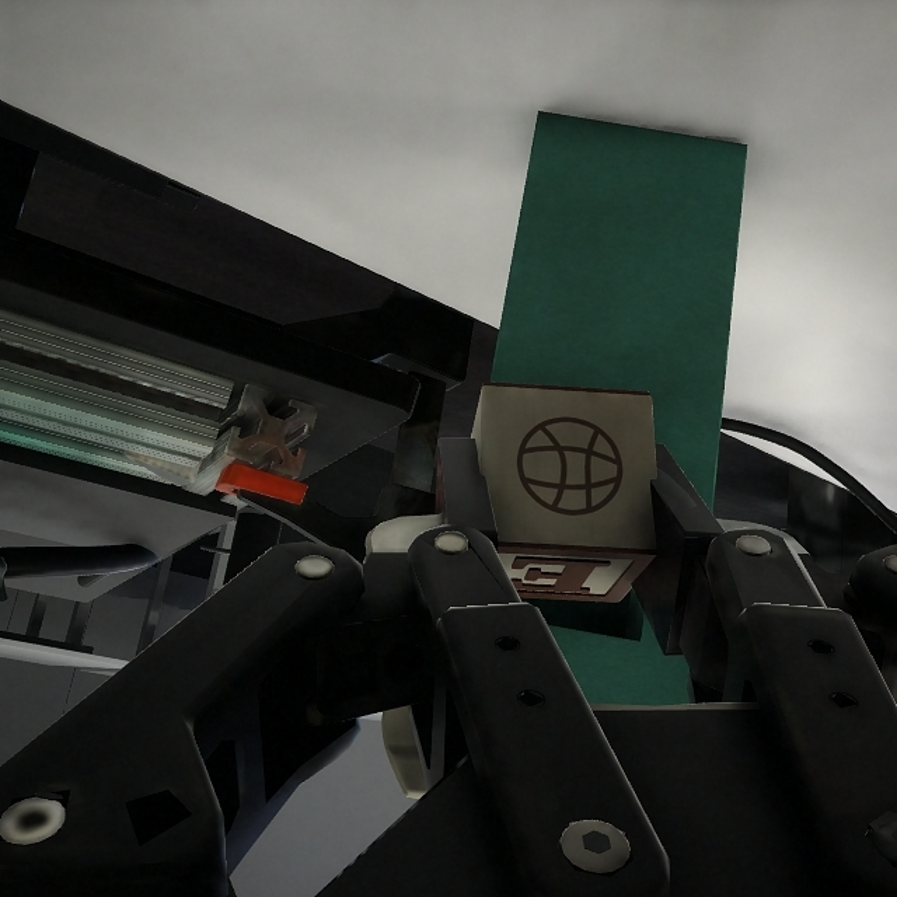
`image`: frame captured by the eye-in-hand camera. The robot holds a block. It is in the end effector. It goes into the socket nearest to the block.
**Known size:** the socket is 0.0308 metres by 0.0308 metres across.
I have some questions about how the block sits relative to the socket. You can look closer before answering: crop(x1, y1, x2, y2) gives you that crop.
crop(290, 300, 750, 760)
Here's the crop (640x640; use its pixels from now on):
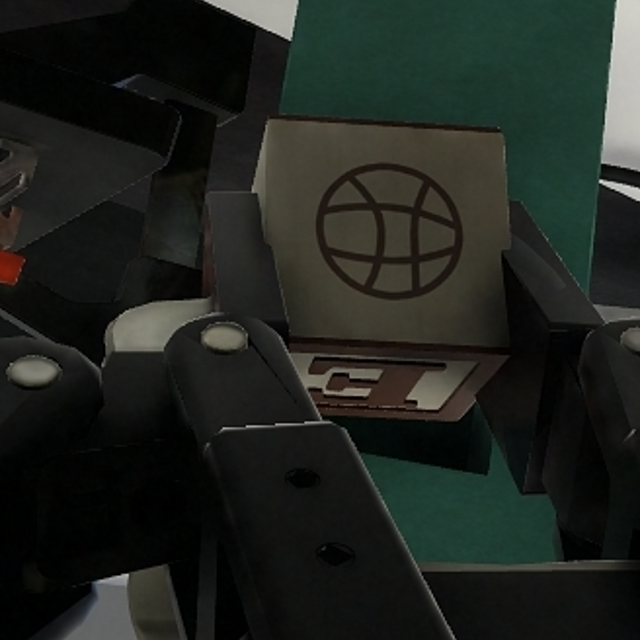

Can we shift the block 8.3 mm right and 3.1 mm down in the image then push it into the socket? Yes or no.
No. Tilt the block's back end 3 deg left and 6 deg down in the image, pivoting on its leading end. Roll it 8 deg clockwise, as seen from its back end. Then make that move, and push it straight in.

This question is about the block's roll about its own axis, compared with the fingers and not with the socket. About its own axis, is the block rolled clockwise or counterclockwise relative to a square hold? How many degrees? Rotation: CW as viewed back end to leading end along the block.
Clockwise, 3 deg

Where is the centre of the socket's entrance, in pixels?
(396, 352)

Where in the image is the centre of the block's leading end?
(349, 312)

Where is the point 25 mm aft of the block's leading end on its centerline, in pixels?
(382, 244)

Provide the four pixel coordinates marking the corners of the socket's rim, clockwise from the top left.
(309, 236), (511, 271), (488, 476), (276, 437)

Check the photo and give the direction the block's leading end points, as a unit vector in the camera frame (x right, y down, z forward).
[-0.07, 0.41, 0.91]

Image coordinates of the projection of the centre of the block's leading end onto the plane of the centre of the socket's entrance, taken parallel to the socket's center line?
(339, 332)

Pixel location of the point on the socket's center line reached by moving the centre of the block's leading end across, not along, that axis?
(409, 334)
